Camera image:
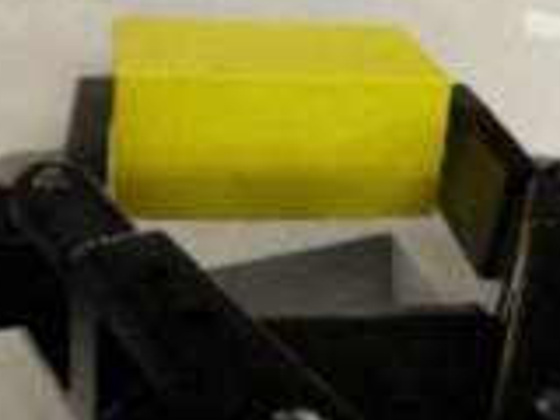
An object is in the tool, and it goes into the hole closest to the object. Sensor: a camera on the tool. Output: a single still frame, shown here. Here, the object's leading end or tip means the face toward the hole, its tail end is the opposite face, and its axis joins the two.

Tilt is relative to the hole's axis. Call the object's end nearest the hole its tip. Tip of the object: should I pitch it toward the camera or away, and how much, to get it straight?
Toward, 2°

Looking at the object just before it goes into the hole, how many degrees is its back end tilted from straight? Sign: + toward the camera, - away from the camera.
+2°

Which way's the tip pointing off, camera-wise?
Away from the camera.

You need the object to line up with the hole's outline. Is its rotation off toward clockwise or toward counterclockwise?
It's off toward clockwise.

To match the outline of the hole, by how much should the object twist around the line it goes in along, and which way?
Anticlockwise, 4°.

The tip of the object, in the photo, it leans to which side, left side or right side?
left

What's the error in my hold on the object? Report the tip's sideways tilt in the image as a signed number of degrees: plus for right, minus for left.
-11°

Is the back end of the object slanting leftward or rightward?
It slants rightward.
